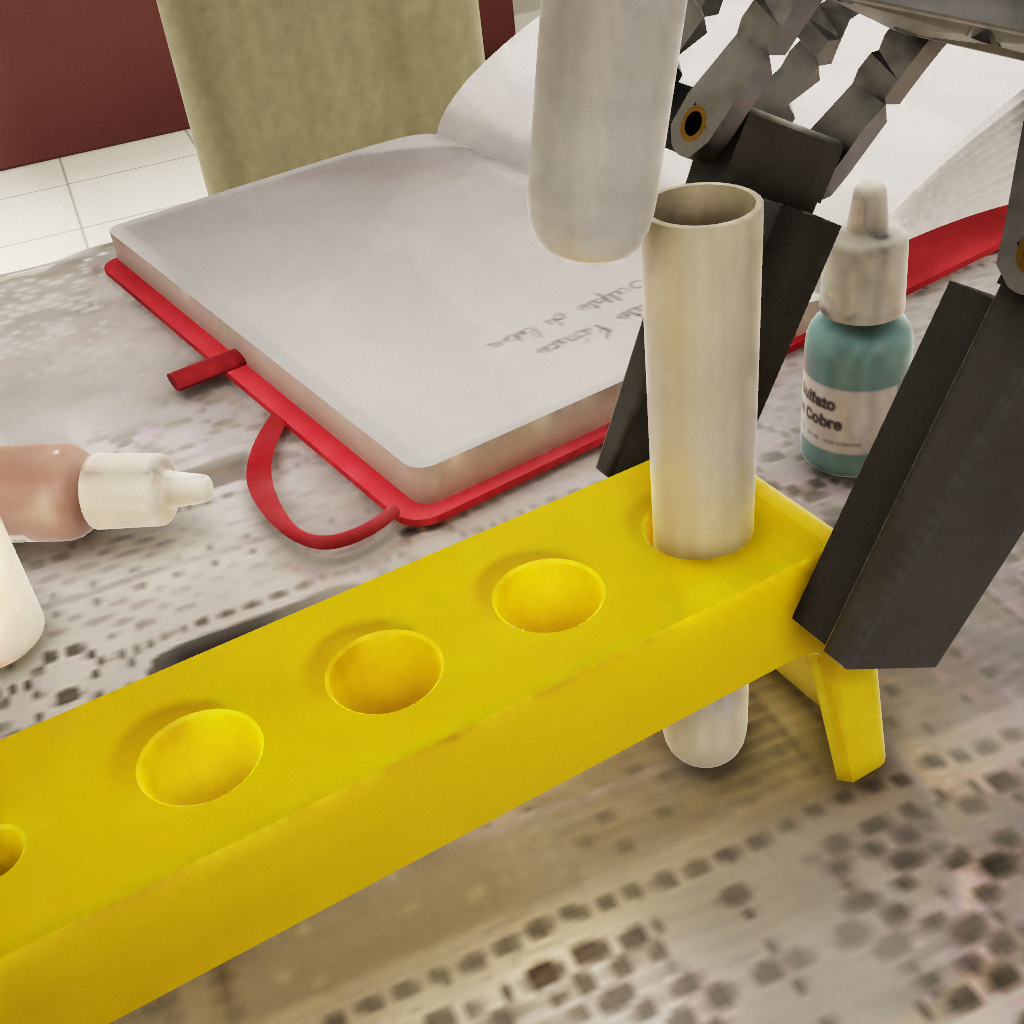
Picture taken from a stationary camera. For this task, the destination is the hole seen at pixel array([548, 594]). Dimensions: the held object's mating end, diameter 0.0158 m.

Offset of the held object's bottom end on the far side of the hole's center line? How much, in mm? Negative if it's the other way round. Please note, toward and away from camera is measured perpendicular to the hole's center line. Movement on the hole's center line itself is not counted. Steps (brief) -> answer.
Leading end at (585, 248), hole at (548, 594)
Gap along the axis ≈ 51.9 mm
Pushed straight in, it lands at (608, 567)
Its miss has a component of 21.3 px to the far side
Scale that way ≈ 4.26 px/mm
Offset = 21.3 / 4.26 = 5.0 mm
So: 5.0
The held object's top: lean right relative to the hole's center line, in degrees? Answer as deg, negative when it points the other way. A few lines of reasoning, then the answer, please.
Leading end at (585, 248)
20 mm back along its center line: (604, 86)
If it were straight, that would be at (574, 87)
The difference has a component of 29.8 px right
At about 8.65 px/mm, that's 29.8 / 8.65 = 3.4 mm
Its top leans asin(3.4 / 20) = 10° that way, so its leading end points left
So: 10
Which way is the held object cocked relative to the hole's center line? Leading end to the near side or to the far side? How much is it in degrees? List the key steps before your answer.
If it were straight, the held object would be seen about 66° from end-on
It's seen about 68° from end-on
Its top leans 68 - 66 = 2° to the far side, so its leading end points to the near side
So: Near side, 2°
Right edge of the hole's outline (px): (602, 589)
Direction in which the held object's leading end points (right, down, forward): [-0.07, 0.81, 0.58]
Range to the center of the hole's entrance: 17.6 cm
